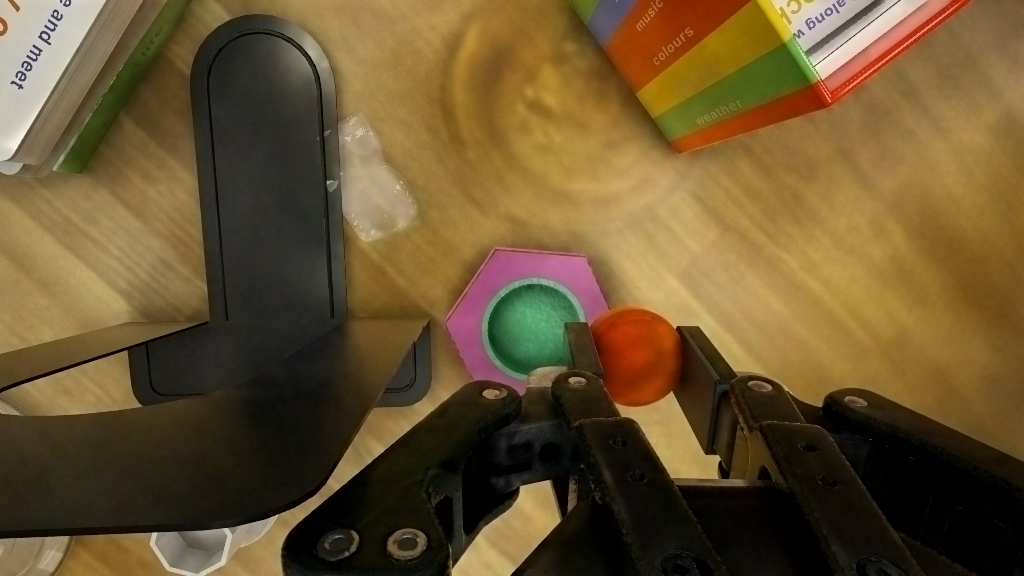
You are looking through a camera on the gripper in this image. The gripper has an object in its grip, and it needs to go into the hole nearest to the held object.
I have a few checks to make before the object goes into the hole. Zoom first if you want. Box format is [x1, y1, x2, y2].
[400, 160, 760, 520]
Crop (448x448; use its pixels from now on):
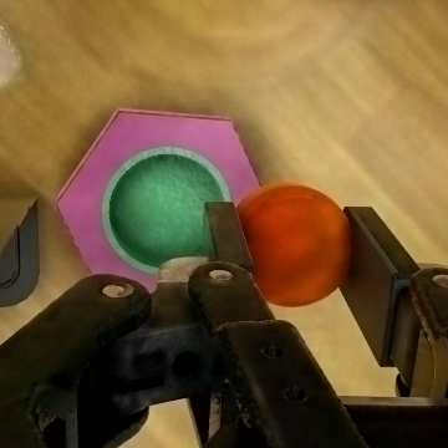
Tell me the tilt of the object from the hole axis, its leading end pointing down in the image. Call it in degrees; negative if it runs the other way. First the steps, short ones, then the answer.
Leading end at [283, 239]
10 mm back along its center line: [292, 247]
If it were straight, that would be at [294, 249]
The difference has a component of 2.6 px up in the image
At about 4.07 px/mm, that's 2.6 / 4.07 = 0.6 mm
Its rear end leans asin(0.6 / 10) = 3° that way, so its leading end points down in the image
Answer: +3
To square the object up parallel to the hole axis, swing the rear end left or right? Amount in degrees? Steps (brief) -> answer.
Leading end at [283, 239]
10 mm back along its center line: [292, 247]
If it were straight, that would be at [294, 249]
The difference has a component of 1.5 px left
At about 4.12 px/mm, that's 1.5 / 4.12 = 0.4 mm
Its rear end leans asin(0.4 / 10) = 2° that way, so its leading end points right
Answer: Right, 2°
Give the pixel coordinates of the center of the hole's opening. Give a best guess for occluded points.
[167, 211]
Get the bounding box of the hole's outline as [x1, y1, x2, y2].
[108, 154, 224, 268]
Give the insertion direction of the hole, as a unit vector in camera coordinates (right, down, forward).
[-0.05, -0.13, 0.99]
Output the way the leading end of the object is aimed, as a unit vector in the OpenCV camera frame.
[-0.02, -0.07, 1.00]
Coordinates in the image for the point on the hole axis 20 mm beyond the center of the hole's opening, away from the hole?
[173, 226]
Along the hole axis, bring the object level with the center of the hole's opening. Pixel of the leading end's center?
[253, 211]
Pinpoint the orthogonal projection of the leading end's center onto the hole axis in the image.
[179, 240]
